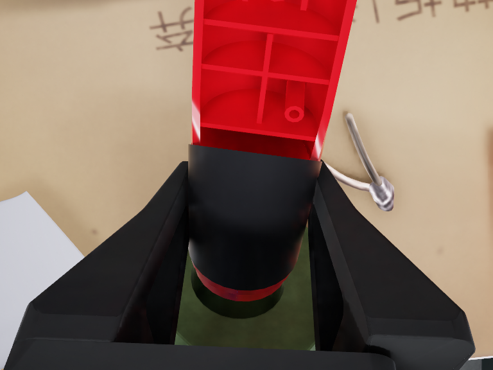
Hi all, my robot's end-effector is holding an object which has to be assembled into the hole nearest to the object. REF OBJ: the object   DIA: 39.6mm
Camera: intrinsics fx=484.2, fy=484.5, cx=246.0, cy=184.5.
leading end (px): [241, 261]
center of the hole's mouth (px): [238, 276]
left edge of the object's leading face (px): [194, 254]
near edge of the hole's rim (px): [232, 318]
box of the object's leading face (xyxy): [194, 226, 287, 301]
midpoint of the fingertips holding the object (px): [250, 172]
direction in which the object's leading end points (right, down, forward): [-0.09, 0.73, 0.68]
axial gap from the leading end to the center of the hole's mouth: 27.9 mm
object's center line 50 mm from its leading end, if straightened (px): [256, 159]
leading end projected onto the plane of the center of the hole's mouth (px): [235, 302]
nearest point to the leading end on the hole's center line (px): [244, 234]
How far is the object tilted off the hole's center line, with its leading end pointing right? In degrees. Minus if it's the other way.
1
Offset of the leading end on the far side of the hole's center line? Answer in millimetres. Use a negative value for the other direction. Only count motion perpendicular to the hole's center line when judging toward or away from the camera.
-13.1
